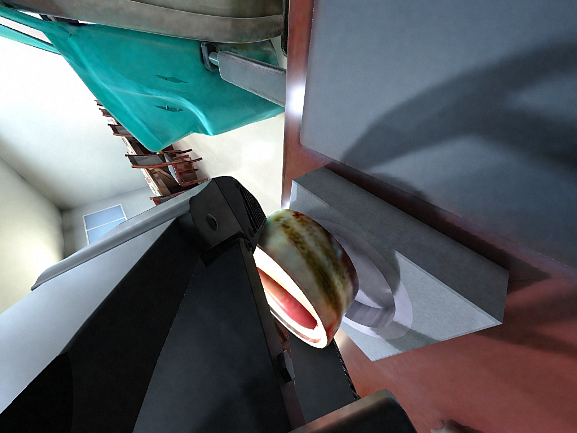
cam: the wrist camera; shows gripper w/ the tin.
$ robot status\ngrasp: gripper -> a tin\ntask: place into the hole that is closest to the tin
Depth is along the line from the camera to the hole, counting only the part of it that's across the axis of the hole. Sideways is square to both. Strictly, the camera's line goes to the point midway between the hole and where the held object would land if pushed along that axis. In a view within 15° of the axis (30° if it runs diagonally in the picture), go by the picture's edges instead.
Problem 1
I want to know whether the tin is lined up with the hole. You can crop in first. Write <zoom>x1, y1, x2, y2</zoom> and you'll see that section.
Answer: <zoom>170, 150, 450, 430</zoom>
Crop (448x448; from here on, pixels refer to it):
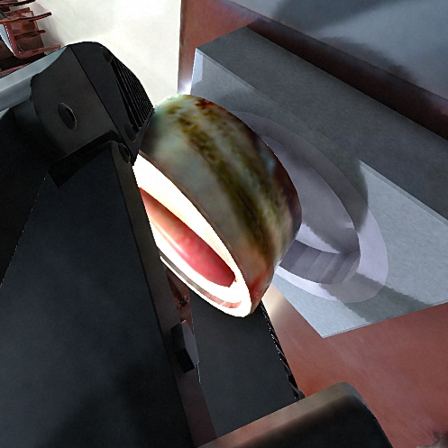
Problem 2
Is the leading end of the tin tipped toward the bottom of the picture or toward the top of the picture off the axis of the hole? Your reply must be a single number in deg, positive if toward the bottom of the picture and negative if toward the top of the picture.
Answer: -6
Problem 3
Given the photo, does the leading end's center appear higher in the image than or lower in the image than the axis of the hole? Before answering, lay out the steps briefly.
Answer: Leading end at (215, 171), hole at (265, 205)
Gap along the axis ≈ 12.2 mm
Pushed straight in, it lands at (234, 156)
Its miss has a component of 57.0 px toward the top of the picture
Scale that way ≈ 2.34 px/mm
Offset = 57.0 / 2.34 = 24.4 mm
So: higher
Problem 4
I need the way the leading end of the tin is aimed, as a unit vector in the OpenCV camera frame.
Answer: [0.67, -0.50, 0.55]
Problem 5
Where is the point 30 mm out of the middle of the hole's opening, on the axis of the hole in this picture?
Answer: (219, 252)
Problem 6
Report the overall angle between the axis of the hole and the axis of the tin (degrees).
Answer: 6
